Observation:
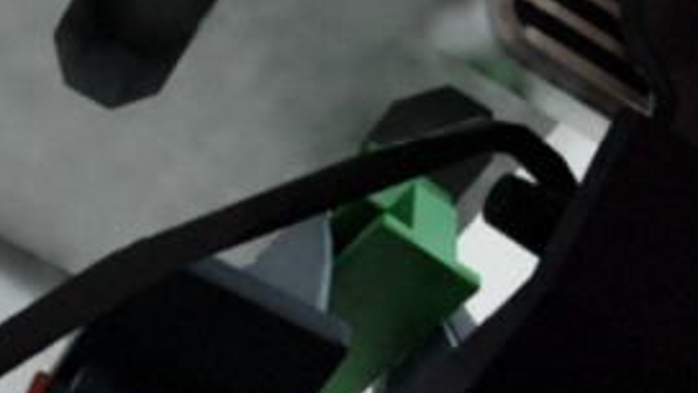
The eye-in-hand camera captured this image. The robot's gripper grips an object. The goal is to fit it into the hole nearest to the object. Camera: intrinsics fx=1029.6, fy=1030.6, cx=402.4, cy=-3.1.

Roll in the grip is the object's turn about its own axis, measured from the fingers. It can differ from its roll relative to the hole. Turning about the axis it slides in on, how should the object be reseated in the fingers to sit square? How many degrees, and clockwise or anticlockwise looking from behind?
6.7 degrees anticlockwise
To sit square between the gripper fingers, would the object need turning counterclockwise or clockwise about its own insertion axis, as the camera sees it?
Counterclockwise
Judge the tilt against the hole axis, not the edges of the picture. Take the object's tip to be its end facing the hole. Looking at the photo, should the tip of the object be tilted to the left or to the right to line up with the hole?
To the right.
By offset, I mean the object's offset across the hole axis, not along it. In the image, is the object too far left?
Yes
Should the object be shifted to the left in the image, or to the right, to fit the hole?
It should be shifted to the right.
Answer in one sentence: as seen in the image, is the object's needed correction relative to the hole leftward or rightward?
Its needed correction is rightward.
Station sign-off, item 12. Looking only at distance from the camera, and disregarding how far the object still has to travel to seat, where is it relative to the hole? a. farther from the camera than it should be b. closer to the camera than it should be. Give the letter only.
a
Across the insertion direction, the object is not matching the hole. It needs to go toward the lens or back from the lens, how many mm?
Toward the lens, 7.0 mm.
